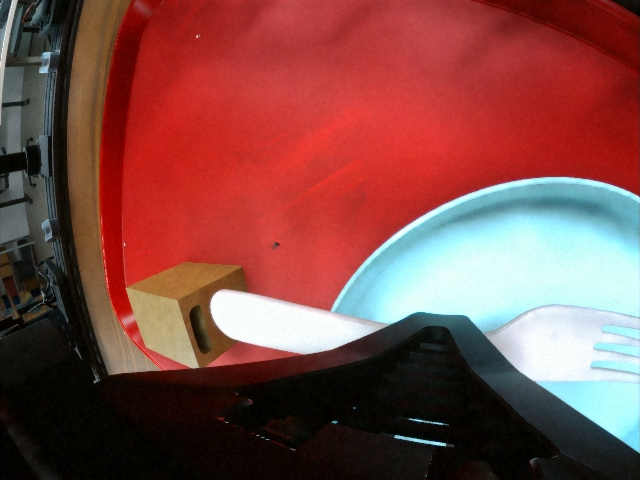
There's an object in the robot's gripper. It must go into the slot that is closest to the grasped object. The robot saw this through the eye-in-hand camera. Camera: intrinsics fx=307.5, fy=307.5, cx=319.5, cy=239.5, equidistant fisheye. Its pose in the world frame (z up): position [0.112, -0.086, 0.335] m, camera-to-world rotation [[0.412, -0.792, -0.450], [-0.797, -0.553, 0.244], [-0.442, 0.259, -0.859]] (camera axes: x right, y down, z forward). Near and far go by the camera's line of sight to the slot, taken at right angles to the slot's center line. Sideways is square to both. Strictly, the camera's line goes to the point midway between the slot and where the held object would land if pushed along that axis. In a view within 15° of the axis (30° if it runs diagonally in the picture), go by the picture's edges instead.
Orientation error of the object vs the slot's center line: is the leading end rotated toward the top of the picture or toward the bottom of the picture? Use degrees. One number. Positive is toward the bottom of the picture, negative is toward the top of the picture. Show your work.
Leading end at (213, 311)
50 mm back along its center line: (318, 331)
If it were straight, that would be at (319, 330)
The difference has a component of 1.2 px toward the bottom of the picture
At about 3.0 px/mm, that's 1.2 / 3.0 = 0.4 mm
Its back end leans asin(0.4 / 50) = 0° that way
Final answer: 0
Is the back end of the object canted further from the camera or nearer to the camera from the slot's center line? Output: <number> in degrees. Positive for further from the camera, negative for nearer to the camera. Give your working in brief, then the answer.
Leading end at (213, 311)
50 mm back along its center line: (318, 331)
If it were straight, that would be at (319, 330)
The difference has a component of 0.9 px nearer to the camera
At about 1.36 px/mm, that's 0.9 / 1.36 = 0.7 mm
Its back end leans asin(0.7 / 50) = 1° that way, so its leading end points further from the camera
Final answer: -1
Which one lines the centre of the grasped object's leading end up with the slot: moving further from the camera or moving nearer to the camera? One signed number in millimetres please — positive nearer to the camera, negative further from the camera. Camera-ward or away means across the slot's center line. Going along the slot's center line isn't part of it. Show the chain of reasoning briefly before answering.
Leading end at (213, 311), slot at (200, 331)
Gap along the axis ≈ 17.2 mm
Pushed straight in, it lands at (188, 306)
Its miss has a component of 16.8 px nearer to the camera
Scale that way ≈ 1.59 px/mm
Offset = 16.8 / 1.59 = 10.6 mm
Final answer: -10.6
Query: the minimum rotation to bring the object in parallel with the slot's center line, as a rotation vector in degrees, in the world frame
[1, 0, 0]
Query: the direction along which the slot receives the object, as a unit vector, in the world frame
[-0.58, 0.82, 0.00]
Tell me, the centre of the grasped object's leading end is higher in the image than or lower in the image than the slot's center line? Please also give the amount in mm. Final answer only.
10.0 mm higher
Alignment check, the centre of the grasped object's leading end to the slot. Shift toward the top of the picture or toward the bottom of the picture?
Down
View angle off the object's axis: 43 deg
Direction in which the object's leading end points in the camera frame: [-0.88, 0.00, 0.47]
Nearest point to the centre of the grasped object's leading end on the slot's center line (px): (225, 338)
